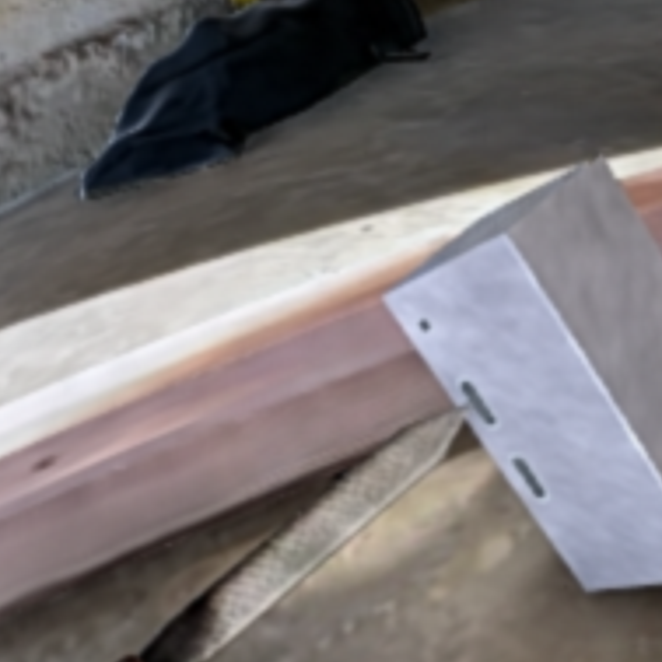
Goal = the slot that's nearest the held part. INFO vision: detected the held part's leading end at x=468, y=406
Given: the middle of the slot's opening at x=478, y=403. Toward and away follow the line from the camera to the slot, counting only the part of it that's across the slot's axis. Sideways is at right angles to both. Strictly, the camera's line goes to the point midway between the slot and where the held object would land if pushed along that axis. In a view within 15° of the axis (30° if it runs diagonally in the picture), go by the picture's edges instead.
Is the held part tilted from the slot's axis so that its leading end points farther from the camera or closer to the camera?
closer
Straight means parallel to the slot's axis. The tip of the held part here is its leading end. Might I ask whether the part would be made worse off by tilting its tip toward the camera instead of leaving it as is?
Yes
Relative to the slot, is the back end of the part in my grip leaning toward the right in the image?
No
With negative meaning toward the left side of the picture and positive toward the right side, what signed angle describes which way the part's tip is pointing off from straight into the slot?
+6°
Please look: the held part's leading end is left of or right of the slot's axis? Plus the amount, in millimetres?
left, 1 mm
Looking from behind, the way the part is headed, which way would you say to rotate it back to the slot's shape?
Clockwise.
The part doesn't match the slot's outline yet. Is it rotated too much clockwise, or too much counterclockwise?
It's rotated too much counterclockwise.
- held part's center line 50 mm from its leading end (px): x=295, y=553
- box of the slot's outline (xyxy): [460, 381, 495, 425]
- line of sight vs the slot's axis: 52°
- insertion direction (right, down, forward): [0.50, -0.60, 0.63]
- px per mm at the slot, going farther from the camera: 2.8
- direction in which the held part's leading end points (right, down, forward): [0.68, -0.61, 0.42]
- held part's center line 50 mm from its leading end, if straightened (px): x=324, y=556
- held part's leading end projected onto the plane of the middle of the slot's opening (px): x=472, y=402
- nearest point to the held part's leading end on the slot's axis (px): x=474, y=408
